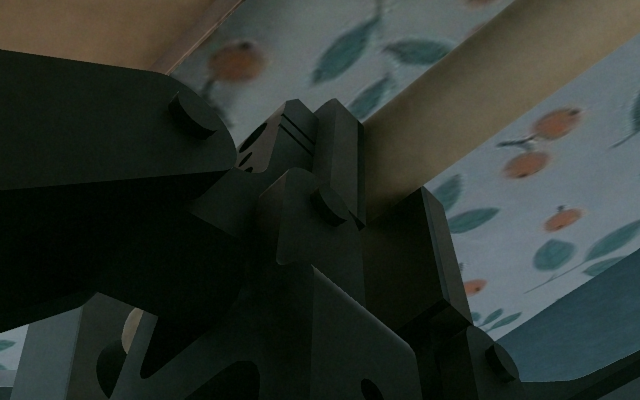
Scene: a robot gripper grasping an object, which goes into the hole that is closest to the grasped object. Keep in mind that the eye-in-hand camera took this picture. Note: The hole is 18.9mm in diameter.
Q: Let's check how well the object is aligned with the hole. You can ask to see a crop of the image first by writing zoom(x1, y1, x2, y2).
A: zoom(0, 180, 220, 400)
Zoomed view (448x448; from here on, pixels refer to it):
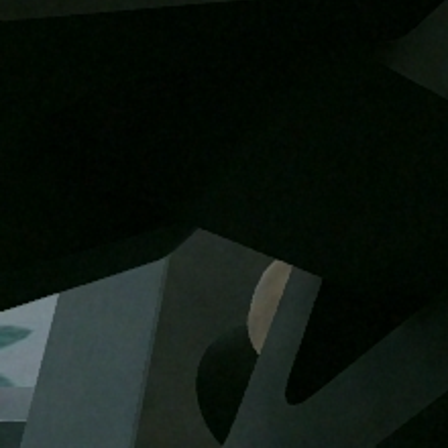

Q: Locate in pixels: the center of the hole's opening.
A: [267, 396]

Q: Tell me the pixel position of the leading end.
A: [286, 332]

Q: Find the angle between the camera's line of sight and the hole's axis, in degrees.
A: 40°

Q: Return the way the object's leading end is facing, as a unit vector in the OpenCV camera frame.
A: [-0.70, 0.54, 0.47]

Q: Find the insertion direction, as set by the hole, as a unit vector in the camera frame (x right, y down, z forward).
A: [-0.69, 0.55, 0.47]

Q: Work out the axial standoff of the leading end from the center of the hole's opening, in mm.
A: 13 mm

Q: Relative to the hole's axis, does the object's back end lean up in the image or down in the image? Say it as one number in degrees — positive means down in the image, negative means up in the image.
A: +1

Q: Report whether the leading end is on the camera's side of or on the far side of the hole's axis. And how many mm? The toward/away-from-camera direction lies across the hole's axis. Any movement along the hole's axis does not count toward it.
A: camera's side, 3 mm

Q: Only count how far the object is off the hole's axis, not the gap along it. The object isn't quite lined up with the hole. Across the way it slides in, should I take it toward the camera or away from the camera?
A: away
